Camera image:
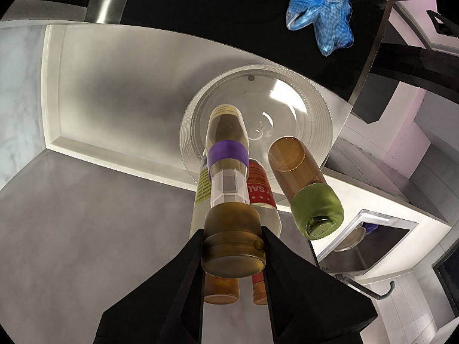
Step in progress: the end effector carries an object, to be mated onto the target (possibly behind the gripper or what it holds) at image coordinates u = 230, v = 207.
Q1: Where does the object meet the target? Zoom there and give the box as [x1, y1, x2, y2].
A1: [180, 140, 300, 260]
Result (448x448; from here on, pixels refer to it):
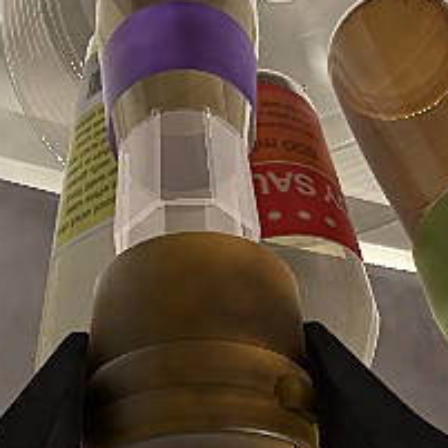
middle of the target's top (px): (187, 253)
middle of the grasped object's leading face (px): (195, 297)
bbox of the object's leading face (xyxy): [93, 227, 297, 353]
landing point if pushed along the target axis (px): (192, 236)
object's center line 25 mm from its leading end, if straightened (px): (202, 425)
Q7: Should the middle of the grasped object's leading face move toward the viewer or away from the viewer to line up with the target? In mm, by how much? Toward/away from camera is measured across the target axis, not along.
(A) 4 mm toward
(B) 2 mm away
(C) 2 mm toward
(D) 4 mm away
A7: D
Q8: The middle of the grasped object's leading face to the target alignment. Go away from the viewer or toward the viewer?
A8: away
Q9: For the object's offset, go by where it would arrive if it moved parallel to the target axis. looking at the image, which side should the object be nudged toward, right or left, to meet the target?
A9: left
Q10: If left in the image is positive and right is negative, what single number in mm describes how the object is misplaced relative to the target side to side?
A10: -1 mm
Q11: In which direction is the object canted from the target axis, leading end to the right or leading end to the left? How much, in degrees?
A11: right, 1.2°
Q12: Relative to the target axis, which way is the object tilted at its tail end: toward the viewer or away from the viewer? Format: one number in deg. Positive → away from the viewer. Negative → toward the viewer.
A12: 3.6
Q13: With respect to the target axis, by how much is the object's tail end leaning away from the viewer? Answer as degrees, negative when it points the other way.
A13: 3.6
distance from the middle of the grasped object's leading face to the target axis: 4 mm
